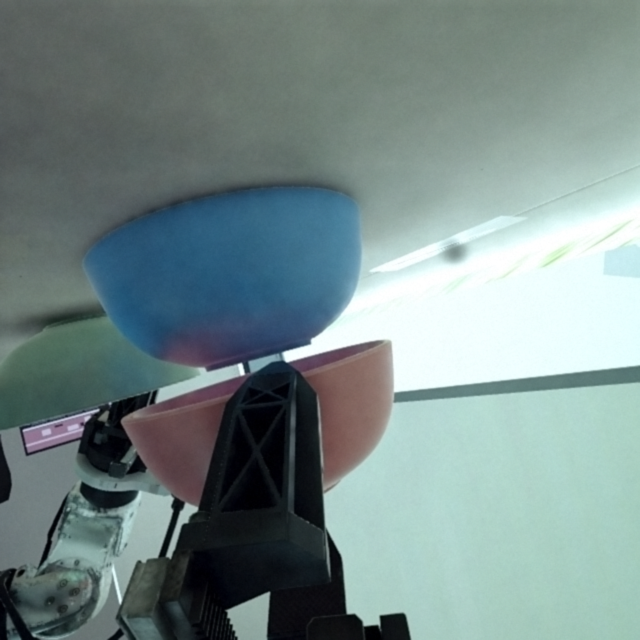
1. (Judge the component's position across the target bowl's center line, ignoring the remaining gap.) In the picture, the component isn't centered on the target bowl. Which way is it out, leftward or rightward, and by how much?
Leftward, 0.7 mm
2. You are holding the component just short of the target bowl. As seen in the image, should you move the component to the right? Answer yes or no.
Yes
